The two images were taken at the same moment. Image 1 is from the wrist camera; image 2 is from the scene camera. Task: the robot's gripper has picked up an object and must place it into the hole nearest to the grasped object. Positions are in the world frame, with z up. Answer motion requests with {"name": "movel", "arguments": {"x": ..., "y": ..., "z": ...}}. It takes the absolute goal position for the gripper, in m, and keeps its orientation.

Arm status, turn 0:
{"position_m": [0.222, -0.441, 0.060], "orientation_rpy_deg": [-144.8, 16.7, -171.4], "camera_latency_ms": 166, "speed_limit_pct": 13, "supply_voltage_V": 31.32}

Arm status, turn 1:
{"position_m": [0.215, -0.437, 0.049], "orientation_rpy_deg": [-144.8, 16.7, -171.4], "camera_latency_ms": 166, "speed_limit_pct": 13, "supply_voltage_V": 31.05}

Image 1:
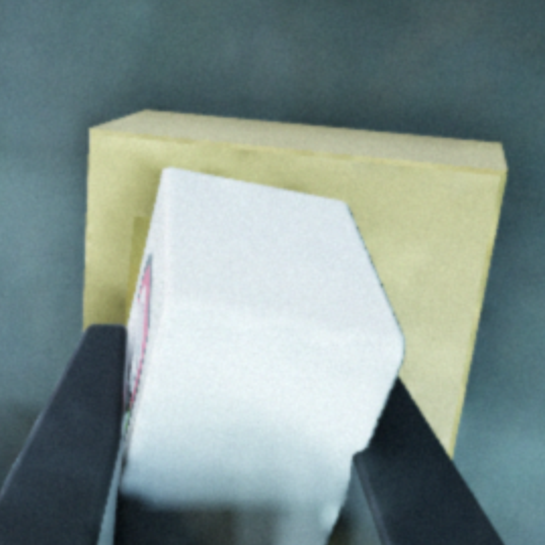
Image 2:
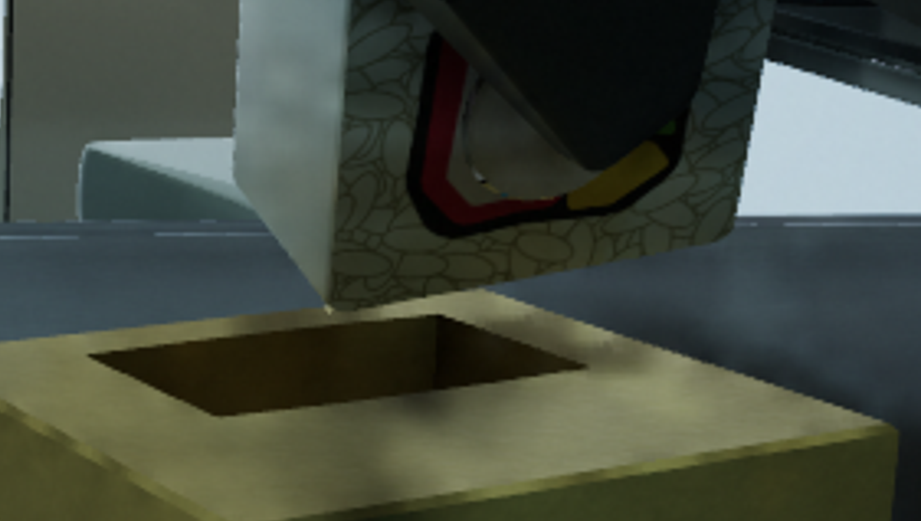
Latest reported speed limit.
13%

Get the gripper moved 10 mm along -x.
{"name": "movel", "arguments": {"x": 0.205, "y": -0.437, "z": 0.049}}
